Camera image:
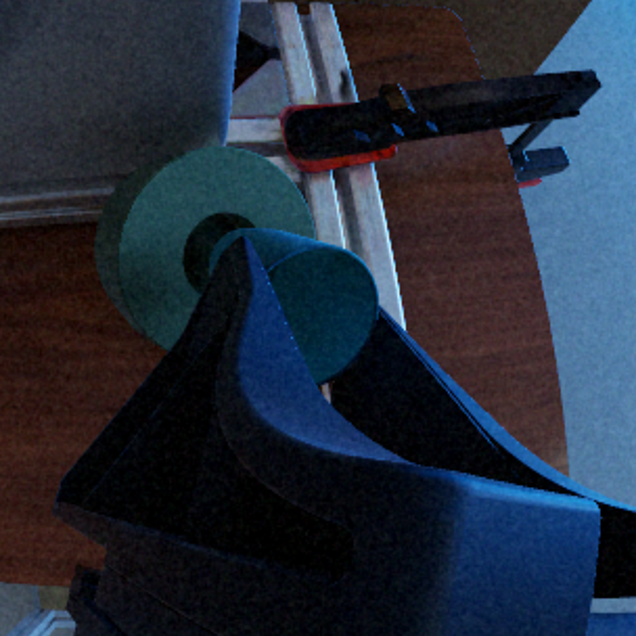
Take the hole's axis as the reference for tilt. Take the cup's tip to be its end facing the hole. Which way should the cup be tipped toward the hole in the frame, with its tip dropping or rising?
dropping
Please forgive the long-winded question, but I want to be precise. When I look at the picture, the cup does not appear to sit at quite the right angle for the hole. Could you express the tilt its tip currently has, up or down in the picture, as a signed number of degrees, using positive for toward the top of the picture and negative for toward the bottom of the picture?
+10°
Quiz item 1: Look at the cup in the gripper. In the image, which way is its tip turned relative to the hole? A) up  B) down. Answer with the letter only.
A
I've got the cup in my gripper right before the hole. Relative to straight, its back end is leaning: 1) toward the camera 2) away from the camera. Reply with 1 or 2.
1
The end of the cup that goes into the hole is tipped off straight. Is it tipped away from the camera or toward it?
away
